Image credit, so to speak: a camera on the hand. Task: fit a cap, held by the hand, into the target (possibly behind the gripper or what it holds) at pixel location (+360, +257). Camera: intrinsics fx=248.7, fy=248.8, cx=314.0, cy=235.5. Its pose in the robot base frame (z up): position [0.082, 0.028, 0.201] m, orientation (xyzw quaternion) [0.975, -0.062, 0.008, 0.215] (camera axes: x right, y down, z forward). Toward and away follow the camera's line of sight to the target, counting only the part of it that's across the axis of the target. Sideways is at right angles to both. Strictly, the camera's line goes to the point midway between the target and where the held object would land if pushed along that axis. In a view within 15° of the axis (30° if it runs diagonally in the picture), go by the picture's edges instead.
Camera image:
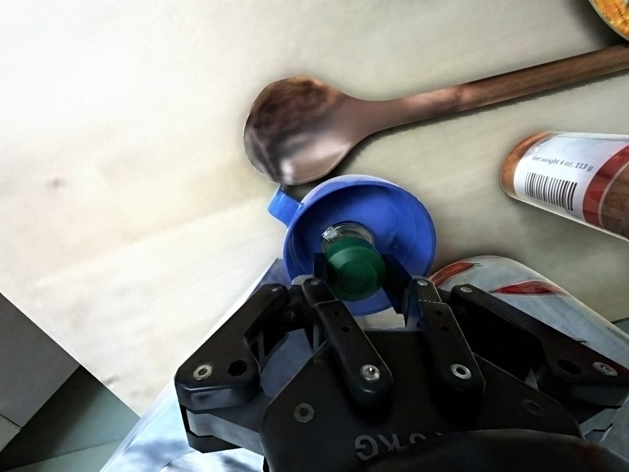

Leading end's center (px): (350, 263)
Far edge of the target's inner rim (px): (379, 310)
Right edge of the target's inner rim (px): (432, 231)
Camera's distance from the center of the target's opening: 17.8 cm
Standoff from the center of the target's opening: 2.8 mm
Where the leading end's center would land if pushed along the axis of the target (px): (349, 261)

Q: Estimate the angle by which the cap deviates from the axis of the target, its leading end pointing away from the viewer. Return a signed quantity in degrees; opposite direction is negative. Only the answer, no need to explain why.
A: 2

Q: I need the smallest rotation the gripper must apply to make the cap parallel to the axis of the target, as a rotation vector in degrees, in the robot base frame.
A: [2, 0, 0]

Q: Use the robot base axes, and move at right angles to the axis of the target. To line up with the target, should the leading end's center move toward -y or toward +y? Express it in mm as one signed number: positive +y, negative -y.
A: 2.1

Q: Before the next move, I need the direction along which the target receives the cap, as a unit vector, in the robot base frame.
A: [0.00, 0.00, -1.00]
